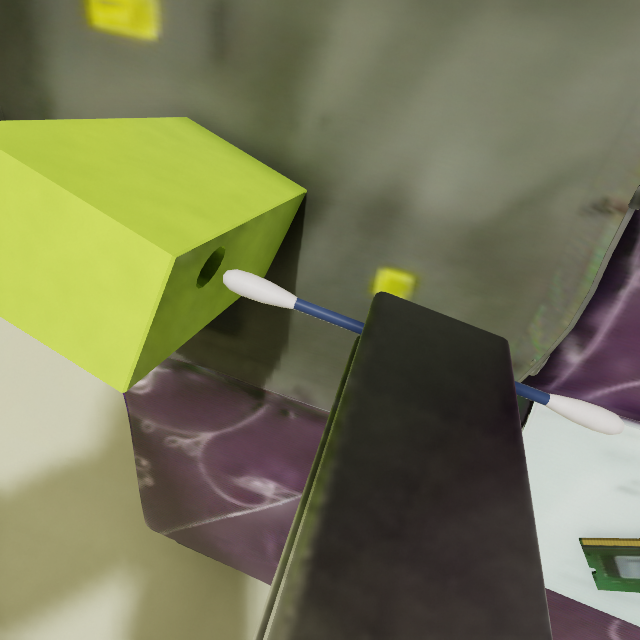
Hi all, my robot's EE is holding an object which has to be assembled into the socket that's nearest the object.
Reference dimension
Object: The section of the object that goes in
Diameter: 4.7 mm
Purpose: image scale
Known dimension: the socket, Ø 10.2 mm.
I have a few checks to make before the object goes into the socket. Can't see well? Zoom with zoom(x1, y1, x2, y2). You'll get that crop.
zoom(110, 170, 380, 440)
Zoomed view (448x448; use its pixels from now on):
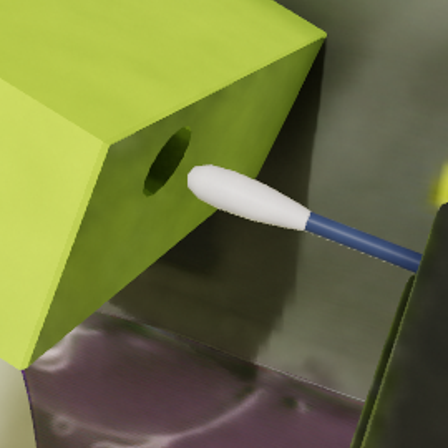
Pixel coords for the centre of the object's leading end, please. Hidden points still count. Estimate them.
[187, 175]
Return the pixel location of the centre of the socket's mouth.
[167, 161]
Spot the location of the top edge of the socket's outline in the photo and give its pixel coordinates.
[189, 126]
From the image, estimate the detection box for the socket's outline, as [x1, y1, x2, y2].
[143, 126, 191, 196]
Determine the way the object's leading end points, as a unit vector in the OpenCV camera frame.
[-0.93, -0.36, 0.03]
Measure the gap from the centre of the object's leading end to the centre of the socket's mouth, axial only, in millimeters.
4.3
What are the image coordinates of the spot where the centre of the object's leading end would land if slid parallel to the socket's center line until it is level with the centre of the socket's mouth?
[155, 155]
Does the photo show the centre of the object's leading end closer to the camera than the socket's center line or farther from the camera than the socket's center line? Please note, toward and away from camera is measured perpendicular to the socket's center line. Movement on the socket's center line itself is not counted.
Closer
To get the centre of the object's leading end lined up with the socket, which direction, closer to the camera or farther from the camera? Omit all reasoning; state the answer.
Farther
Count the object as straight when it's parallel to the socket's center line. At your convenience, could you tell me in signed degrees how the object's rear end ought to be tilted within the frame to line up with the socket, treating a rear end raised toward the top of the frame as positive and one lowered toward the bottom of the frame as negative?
-11°
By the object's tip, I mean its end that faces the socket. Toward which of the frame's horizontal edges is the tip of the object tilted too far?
Toward the bottom edge
